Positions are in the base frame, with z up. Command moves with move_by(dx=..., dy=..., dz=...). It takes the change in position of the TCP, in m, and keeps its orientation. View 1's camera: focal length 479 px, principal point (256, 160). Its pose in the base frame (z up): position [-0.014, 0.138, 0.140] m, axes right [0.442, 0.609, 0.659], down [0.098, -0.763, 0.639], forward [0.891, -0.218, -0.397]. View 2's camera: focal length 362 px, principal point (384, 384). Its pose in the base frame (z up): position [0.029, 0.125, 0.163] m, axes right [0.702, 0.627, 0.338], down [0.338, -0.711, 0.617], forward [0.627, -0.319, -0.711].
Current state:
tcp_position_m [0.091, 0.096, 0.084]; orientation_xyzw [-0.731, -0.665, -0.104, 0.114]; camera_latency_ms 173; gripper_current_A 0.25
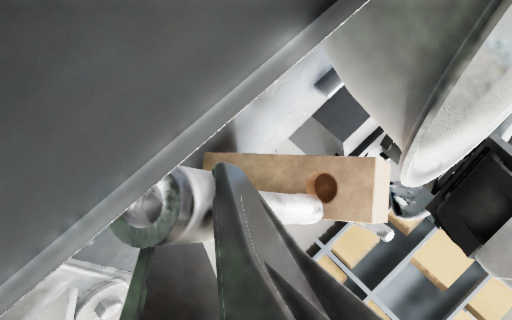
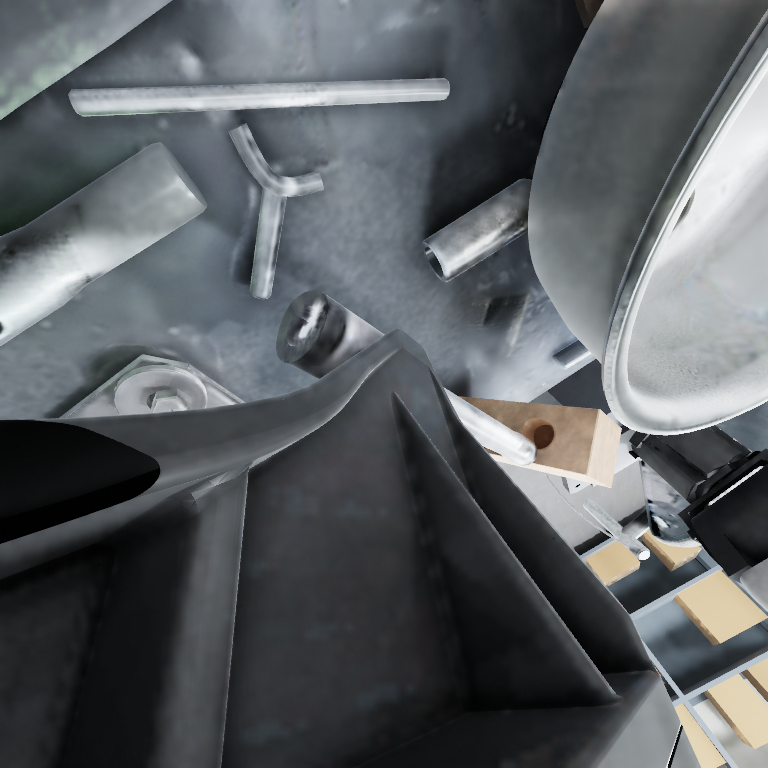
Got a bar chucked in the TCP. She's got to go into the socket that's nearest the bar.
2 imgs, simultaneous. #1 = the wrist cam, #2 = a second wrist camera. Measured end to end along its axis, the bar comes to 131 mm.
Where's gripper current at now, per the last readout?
0.25 A
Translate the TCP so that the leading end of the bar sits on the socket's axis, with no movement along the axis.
move_by(dx=0.000, dy=0.010, dz=-0.003)
